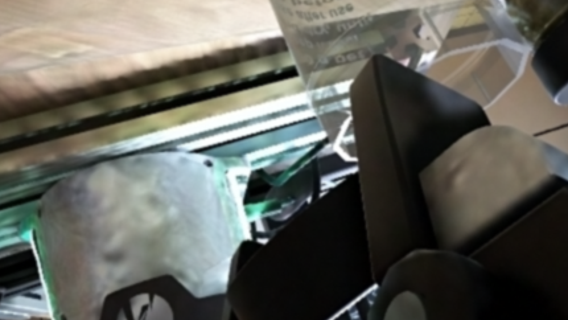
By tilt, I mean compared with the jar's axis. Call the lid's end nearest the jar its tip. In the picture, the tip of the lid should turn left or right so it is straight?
right
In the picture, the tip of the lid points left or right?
left
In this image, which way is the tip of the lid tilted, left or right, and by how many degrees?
Left, 14 degrees
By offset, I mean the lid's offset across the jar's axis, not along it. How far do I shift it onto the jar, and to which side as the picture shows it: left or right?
25.3 mm to the right
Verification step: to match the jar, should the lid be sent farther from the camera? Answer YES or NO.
YES
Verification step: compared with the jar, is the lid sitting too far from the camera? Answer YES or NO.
NO
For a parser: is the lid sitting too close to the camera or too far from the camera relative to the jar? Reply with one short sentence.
It is too close to the camera.
